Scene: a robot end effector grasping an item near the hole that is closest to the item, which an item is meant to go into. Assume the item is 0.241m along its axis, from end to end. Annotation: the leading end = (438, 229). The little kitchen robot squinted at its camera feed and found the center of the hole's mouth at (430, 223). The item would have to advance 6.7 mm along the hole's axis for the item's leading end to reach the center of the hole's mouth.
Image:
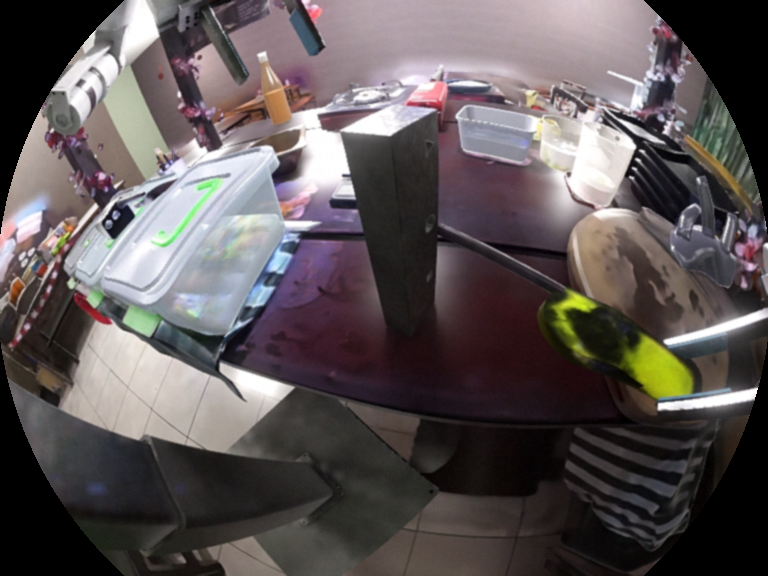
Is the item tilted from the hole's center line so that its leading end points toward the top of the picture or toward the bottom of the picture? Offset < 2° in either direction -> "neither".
up
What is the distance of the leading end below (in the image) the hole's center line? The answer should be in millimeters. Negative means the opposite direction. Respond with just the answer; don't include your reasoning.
1.4
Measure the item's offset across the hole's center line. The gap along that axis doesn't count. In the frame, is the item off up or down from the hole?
down
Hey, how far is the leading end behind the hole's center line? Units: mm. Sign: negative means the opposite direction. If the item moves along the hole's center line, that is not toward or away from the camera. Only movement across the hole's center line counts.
1.5
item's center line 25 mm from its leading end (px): (472, 243)
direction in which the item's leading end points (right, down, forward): [-0.81, -0.45, 0.37]
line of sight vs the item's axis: 73°
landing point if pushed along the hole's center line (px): (430, 225)
